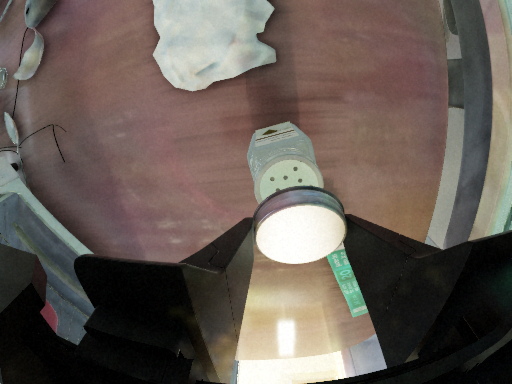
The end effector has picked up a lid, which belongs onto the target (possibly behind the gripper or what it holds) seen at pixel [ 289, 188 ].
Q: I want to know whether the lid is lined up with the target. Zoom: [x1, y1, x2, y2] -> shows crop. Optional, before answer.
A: [230, 80, 440, 290]
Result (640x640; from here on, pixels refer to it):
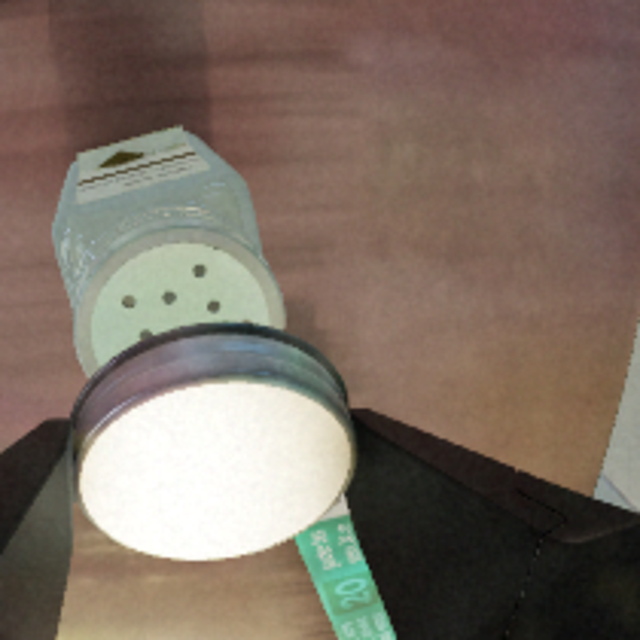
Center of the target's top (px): [182, 331]
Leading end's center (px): [210, 432]
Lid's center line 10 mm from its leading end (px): [216, 481]
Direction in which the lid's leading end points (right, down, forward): [0.04, -0.63, 0.78]
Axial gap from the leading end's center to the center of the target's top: 21.6 mm
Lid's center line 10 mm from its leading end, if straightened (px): [219, 468]
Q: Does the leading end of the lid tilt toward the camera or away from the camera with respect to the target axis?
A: Toward
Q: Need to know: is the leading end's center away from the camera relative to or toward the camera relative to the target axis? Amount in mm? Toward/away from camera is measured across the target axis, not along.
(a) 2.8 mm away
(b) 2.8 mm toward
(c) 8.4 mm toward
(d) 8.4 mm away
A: d
